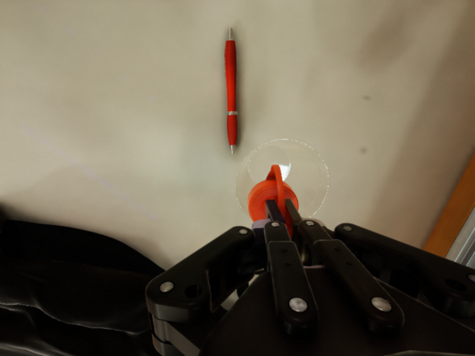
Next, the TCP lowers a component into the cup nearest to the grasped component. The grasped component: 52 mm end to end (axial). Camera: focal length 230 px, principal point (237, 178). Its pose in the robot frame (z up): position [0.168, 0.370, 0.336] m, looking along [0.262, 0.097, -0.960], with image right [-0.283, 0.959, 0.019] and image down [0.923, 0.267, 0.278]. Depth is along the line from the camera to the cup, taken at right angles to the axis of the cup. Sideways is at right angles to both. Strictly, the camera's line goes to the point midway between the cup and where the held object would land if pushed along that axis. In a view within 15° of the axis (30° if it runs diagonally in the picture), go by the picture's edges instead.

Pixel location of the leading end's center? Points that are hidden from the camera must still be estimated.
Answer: (271, 200)
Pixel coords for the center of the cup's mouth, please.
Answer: (281, 186)
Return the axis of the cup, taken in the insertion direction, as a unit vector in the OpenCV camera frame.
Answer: [-0.02, -0.28, 0.96]
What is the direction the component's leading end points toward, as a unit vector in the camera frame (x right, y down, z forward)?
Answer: [-0.01, -0.29, 0.96]
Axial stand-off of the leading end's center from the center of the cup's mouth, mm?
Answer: Hard to tell at this size: probably 20 to 44 mm. A closer look would help.
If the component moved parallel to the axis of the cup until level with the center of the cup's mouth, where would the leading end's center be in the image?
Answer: (267, 191)
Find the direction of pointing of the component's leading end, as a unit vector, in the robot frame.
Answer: [-0.01, 0.00, -1.00]
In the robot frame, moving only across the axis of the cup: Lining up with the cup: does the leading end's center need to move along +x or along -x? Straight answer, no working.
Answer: -x
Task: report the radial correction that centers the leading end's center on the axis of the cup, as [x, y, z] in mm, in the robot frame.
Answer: [-8.6, 12.1, 0.0]
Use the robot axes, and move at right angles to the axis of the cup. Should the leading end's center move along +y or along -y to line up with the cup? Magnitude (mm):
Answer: 12.1 mm +y
